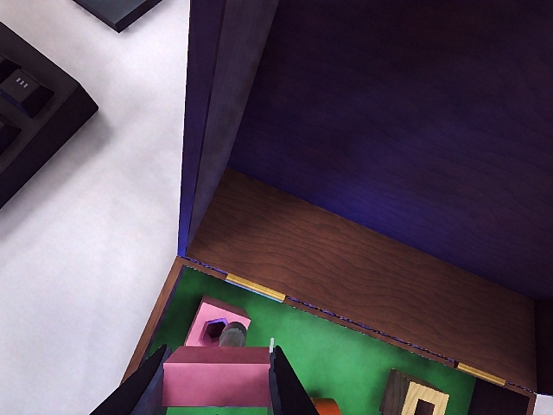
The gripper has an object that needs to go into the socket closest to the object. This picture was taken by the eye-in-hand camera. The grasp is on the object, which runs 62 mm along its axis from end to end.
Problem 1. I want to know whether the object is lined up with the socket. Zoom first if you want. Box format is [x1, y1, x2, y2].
[180, 270, 280, 370]
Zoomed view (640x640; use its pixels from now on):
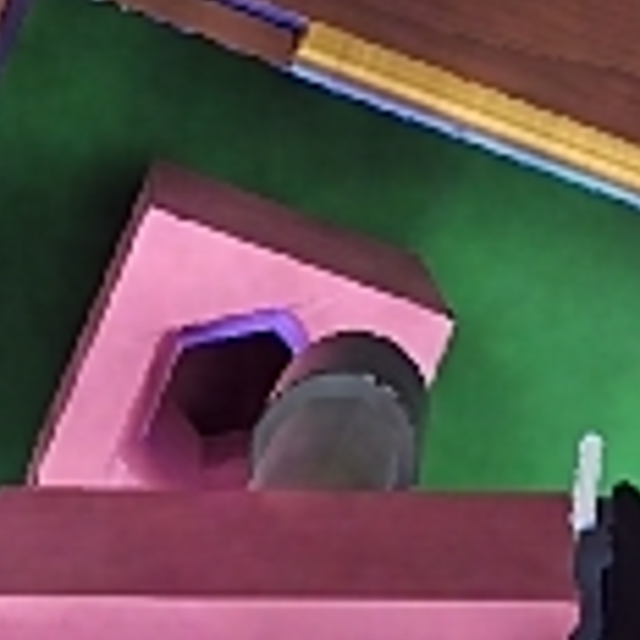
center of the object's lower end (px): [352, 410]
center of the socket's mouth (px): [239, 426]
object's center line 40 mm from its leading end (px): [289, 580]
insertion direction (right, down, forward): [-0.20, 0.11, 0.97]
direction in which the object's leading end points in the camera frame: [-0.04, 0.16, 0.99]

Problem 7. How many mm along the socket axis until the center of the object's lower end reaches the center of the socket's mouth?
Unclear when looking along the axis: roughly 5 to 24 mm. A side view would settle it.
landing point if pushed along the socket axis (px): [341, 369]
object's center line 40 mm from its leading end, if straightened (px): [405, 606]

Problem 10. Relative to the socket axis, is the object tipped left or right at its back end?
left

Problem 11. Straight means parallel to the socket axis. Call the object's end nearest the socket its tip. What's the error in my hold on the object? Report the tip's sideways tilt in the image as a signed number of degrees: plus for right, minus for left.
8.9°

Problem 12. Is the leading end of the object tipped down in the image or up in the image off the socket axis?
down

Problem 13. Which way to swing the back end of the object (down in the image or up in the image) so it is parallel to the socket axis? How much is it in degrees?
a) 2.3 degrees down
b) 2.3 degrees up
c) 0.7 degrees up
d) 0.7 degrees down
a

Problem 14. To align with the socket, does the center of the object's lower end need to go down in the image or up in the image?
down

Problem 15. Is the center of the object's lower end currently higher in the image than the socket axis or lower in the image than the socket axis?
higher
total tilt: 9.2 degrees
